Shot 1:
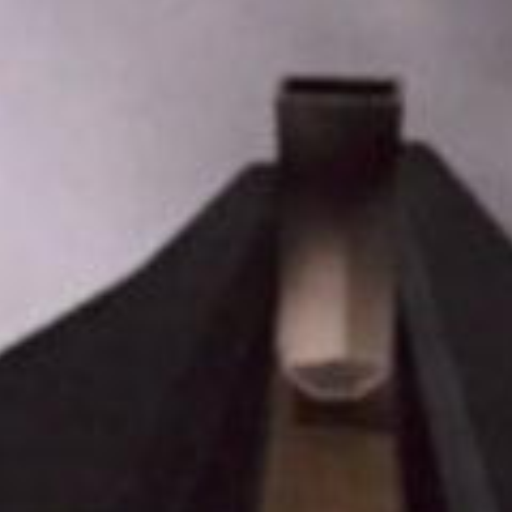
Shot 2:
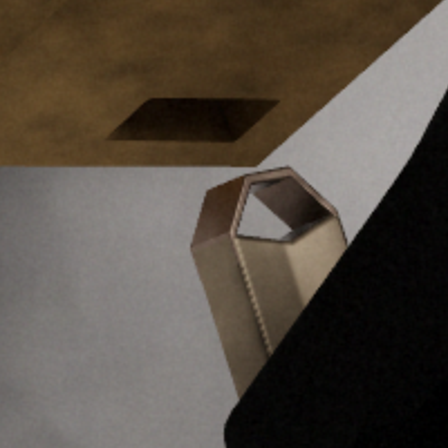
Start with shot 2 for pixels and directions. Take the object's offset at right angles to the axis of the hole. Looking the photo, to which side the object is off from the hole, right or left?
Right

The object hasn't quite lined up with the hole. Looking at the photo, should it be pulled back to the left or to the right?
It should be pulled back to the left.

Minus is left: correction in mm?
-2.0 mm

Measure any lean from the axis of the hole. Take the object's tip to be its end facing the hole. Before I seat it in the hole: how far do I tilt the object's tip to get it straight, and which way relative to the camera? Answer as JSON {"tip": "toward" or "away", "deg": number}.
{"tip": "away", "deg": 16}

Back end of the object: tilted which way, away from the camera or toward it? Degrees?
Away from the camera, 16°

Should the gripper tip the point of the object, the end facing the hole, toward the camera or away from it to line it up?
Away from it

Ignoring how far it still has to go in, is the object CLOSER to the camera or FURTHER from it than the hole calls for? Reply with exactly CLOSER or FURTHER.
FURTHER

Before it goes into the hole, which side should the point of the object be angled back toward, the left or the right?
It should be angled back toward the left.
